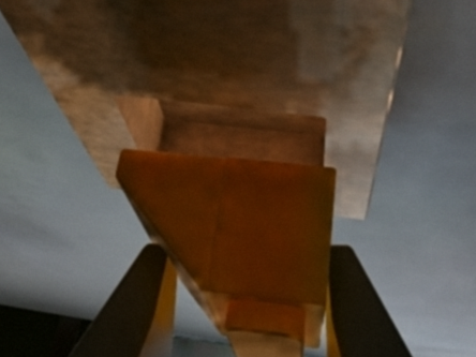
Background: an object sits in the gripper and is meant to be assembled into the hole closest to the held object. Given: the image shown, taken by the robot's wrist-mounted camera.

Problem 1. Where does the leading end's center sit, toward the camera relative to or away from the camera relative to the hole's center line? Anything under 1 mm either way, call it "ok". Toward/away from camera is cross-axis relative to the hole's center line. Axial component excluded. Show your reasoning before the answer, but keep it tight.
Leading end at (234, 196), hole at (226, 151)
Gap along the axis ≈ 12.4 mm
Pushed straight in, it lands at (245, 128)
Its miss has a component of 25.7 px toward the camera
Scale that way ≈ 2.32 px/mm
Offset = 25.7 / 2.32 = 11.1 mm
=> Toward
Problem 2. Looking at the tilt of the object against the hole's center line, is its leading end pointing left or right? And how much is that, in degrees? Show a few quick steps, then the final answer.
Leading end at (234, 196)
20 mm back along its center line: (216, 322)
If it were straight, that would be at (213, 321)
The difference has a component of 3.2 px right
At about 6.68 px/mm, that's 3.2 / 6.68 = 0.5 mm
Its tail end leans asin(0.5 / 20) = 1° that way, so its leading end points left
=> 1 deg left
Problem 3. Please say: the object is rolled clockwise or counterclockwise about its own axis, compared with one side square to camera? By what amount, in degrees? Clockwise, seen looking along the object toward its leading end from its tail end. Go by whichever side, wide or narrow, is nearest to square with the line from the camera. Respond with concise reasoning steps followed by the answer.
Across its leading end, its midline runs from (140, 186) to (332, 206)
Square to the camera, that would run from (138, 181) to (330, 210)
So it's rolled about 7° counterclockwise
=> 7 deg counterclockwise
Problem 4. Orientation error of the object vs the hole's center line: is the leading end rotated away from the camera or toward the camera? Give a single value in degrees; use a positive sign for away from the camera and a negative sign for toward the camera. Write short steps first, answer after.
If it were straight, the object would be seen about 70° from end-on
It's seen about 70° from end-on
Its tail end leans 70 - 70 = 0°
=> 0
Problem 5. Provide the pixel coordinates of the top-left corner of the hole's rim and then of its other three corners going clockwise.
(111, 94), (326, 116), (322, 198), (151, 177)
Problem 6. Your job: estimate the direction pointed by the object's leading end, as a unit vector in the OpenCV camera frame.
[0.14, -0.85, 0.50]
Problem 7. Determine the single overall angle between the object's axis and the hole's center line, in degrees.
1
